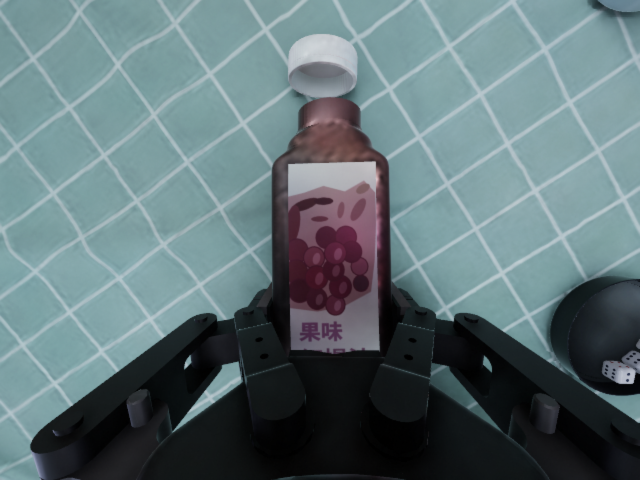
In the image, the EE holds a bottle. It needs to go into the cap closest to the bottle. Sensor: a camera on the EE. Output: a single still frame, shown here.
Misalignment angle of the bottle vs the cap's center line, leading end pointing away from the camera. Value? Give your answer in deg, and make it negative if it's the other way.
8.9
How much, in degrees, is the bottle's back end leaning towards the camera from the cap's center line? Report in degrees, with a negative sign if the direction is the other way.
8.9
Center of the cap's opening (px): [322, 82]
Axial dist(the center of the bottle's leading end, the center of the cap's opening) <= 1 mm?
No
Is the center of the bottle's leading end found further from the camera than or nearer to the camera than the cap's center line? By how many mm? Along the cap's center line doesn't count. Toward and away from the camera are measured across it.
8 mm nearer
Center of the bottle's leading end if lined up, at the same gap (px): [321, 121]
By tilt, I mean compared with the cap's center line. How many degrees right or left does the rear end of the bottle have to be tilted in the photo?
2.8° left.
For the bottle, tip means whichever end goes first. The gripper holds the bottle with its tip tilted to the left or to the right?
The tip is tilted to the left.
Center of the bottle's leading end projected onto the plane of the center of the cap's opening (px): [330, 74]
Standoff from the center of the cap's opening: 22 mm
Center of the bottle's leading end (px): [329, 116]
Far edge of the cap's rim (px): [322, 96]
